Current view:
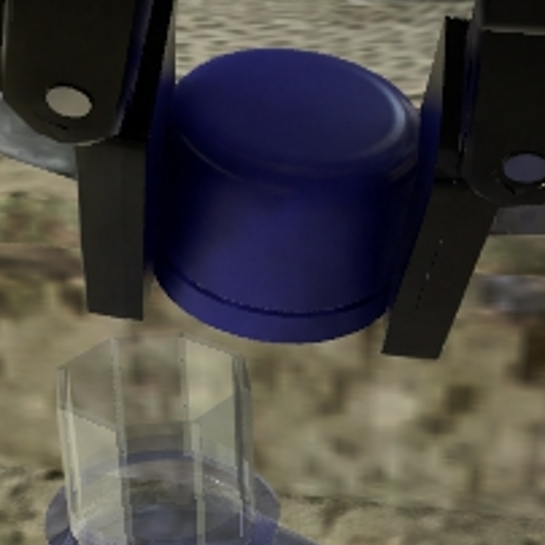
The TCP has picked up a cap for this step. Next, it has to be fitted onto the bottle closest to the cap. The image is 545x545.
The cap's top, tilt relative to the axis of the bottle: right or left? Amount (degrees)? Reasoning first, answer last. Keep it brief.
Bottom at (275, 261)
20 mm back along its center line: (296, 123)
If it were straight, that would be at (272, 106)
The difference has a component of 21.0 px right
At about 8.56 px/mm, that's 21.0 / 8.56 = 2.5 mm
Its top leans asin(2.5 / 20) = 7° that way, so its bottom points left
Final answer: Right, 7°
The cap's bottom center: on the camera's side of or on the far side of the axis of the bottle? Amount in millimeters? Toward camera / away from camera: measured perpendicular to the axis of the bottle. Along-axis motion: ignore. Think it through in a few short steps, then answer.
Bottom at (275, 261), bottle at (152, 378)
Gap along the axis ≈ 13.7 mm
Pushed straight on, it lands at (276, 356)
Its miss has a component of 16.5 px away from the camera
Scale that way ≈ 3.78 px/mm
Offset = 16.5 / 3.78 = 4.4 mm
Final answer: Far side, 4.4 mm
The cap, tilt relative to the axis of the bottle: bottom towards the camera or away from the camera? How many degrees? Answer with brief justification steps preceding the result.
If it were straight, the cap would be seen about 65° from end-on
It's seen about 53° from end-on
Its top leans 65 - 53 = 12° towards the camera, so its bottom points away from the camera
Final answer: Away, 12°
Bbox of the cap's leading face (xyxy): [149, 189, 398, 343]
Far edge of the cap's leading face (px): (271, 190)
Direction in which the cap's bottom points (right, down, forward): [-0.11, 0.73, 0.68]
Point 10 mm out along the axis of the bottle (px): (147, 308)
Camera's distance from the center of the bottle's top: 16.8 cm
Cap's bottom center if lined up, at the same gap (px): (145, 281)
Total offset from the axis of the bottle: 16.8 mm
